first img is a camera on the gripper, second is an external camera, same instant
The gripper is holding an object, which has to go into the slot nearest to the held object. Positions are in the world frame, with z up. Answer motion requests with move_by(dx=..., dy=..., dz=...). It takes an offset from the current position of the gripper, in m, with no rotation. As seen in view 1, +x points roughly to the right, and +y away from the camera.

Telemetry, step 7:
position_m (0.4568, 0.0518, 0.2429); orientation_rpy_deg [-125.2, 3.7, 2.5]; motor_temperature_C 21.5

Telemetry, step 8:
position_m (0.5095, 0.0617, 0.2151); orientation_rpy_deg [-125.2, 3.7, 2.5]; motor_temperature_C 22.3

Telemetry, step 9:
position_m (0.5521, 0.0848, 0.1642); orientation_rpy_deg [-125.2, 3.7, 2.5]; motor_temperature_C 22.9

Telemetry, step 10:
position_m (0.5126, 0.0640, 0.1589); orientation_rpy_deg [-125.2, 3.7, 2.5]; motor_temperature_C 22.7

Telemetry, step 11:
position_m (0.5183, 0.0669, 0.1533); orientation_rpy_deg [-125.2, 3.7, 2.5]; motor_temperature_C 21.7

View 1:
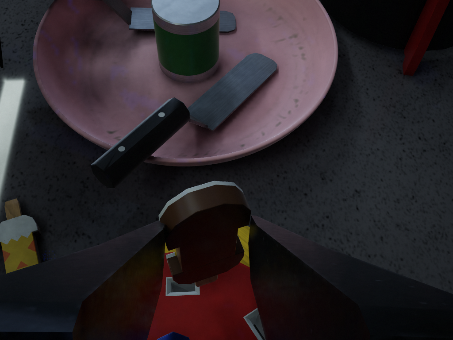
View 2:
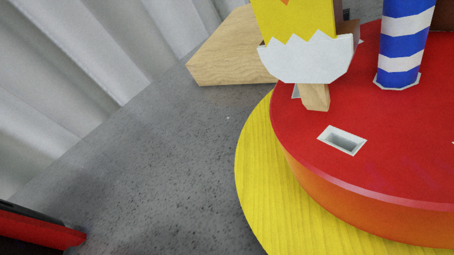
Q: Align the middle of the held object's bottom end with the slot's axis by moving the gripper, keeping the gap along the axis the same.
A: move_by(dx=-0.0097, dy=0.0013, dz=0.0000)
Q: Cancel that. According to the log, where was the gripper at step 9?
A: (0.5521, 0.0848, 0.1642)
